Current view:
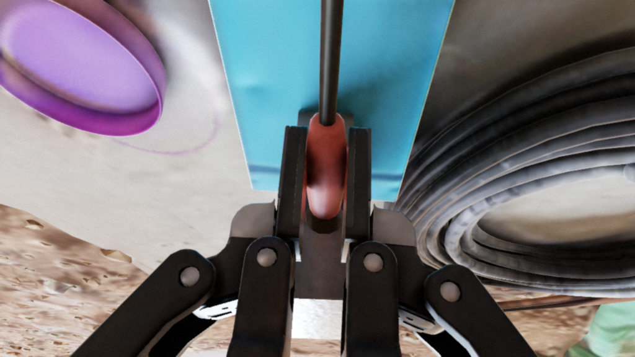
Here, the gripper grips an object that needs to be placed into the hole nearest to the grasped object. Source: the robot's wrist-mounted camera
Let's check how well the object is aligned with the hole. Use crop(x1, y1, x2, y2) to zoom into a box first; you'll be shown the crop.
crop(250, 120, 400, 270)
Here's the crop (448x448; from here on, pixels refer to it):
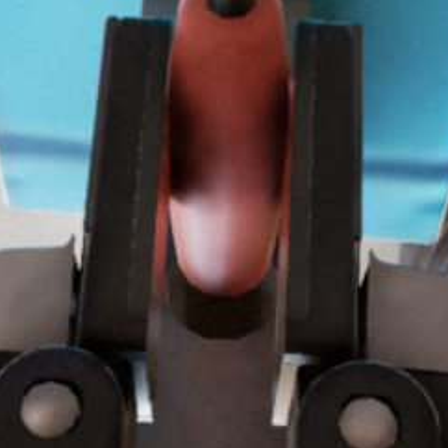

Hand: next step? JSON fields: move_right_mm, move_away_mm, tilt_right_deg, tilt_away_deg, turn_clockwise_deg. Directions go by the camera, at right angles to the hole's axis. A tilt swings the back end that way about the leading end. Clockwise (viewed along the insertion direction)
{"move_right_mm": 0.0, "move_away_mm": -2.4, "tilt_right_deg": 0, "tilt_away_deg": 0, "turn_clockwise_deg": 0}
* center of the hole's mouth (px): [223, 287]
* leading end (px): [223, 263]
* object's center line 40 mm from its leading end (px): [230, 69]
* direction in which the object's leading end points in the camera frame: [0.00, 0.56, 0.83]
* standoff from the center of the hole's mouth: 2.0 mm
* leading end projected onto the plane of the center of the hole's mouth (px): [223, 270]
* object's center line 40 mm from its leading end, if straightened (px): [229, 69]
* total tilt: 0°
